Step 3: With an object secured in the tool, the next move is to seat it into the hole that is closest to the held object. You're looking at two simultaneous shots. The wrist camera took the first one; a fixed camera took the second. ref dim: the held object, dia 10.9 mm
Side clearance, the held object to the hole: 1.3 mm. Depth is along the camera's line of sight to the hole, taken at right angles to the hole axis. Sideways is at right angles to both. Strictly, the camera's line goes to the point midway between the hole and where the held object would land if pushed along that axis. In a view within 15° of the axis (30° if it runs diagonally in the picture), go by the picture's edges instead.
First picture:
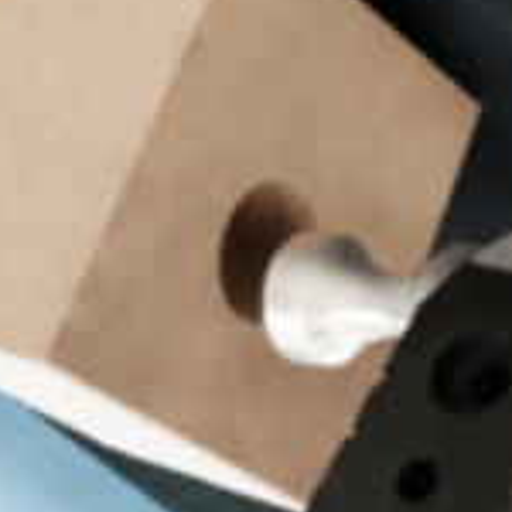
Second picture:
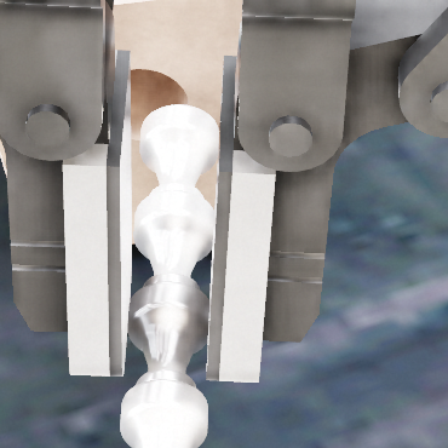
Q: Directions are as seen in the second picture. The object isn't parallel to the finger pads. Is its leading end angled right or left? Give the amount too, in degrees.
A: 0°
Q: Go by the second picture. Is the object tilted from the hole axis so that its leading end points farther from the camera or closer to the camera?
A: closer
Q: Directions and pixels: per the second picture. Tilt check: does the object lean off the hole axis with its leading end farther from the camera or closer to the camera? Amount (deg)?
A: closer, 5°
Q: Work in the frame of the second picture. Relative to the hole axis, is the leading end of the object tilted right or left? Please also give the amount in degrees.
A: left, 1°
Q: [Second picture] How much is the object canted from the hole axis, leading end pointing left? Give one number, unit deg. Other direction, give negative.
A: 1
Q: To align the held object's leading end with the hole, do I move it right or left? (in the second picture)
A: left
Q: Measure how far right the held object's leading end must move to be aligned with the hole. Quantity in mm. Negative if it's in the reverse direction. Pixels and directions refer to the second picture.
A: -5.7
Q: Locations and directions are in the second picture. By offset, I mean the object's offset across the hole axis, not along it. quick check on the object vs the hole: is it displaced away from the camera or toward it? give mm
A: toward the camera, 6.9 mm
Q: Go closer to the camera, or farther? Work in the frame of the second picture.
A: Farther.
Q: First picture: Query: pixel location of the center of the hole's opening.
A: (269, 252)
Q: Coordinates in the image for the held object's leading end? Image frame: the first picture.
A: (302, 295)
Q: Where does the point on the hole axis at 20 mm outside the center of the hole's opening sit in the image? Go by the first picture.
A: (429, 285)
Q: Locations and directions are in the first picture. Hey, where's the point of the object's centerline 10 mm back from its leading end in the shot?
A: (391, 305)
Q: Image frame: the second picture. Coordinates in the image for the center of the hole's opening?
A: (142, 105)
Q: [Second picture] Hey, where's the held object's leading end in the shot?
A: (180, 130)
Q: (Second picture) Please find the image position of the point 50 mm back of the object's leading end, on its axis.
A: (164, 413)
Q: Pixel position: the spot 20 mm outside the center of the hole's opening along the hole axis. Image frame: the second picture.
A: (133, 197)
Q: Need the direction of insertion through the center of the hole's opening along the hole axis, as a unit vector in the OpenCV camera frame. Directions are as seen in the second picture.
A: [0.00, -0.69, 0.72]
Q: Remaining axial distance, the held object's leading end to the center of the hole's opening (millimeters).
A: 12.8 mm
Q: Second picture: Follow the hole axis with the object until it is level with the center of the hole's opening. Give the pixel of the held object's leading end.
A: (185, 72)
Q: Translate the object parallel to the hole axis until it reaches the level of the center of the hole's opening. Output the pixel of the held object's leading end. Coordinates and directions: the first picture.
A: (202, 272)
